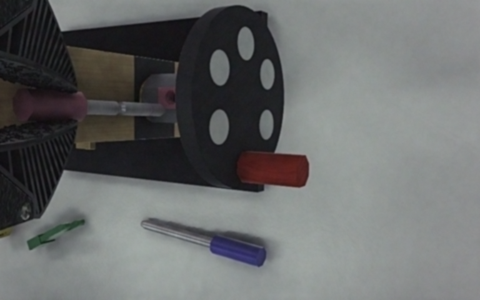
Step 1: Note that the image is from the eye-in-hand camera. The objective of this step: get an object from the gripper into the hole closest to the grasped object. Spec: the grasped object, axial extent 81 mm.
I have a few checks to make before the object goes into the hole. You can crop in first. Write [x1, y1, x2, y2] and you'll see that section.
[110, 70, 210, 170]
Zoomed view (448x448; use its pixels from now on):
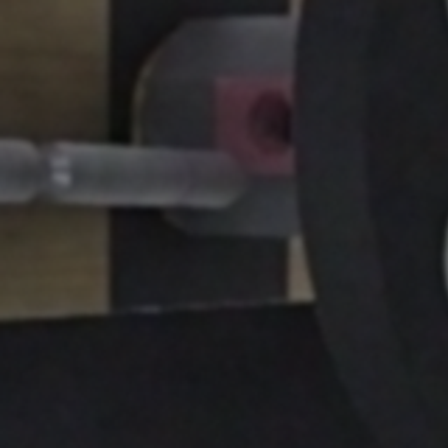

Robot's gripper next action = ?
Shift the object 6.4 mm toward the top of the picture and 1.9 mm to the near side. Then slide it straight in.

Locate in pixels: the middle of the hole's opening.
(271, 125)

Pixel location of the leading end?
(240, 180)

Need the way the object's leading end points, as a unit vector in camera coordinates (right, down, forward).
[0.51, -0.04, 0.86]

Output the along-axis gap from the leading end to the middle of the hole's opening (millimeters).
3.0

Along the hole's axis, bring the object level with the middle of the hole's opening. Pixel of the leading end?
(257, 180)
